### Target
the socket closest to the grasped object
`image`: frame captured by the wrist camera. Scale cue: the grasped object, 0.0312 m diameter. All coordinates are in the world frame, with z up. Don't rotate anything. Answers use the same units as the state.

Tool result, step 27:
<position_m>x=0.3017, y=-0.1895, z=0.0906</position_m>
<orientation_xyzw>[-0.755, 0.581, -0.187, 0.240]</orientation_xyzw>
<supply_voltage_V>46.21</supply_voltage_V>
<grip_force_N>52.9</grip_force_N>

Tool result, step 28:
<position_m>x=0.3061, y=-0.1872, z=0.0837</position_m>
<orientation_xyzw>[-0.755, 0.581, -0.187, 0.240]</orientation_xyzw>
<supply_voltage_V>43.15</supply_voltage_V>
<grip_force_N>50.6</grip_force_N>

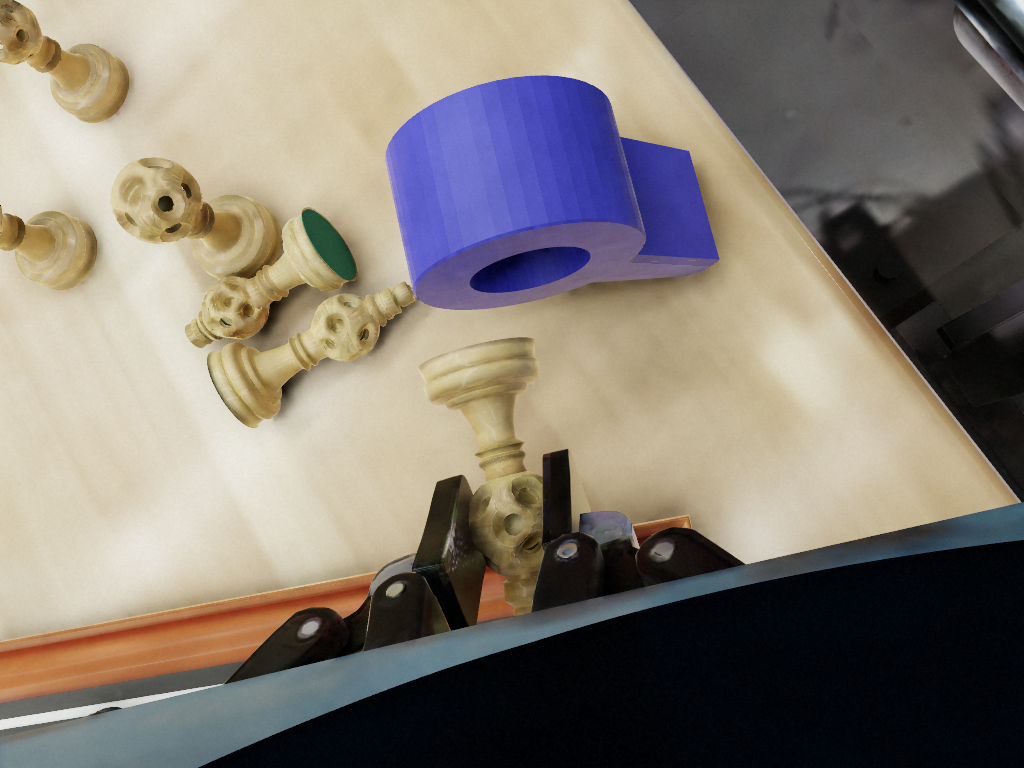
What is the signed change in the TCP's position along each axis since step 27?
x=0.0044, y=0.0023, z=-0.0069
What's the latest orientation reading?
[-0.755, 0.581, -0.187, 0.240]
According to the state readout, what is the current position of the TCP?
x=0.3061, y=-0.1872, z=0.0837
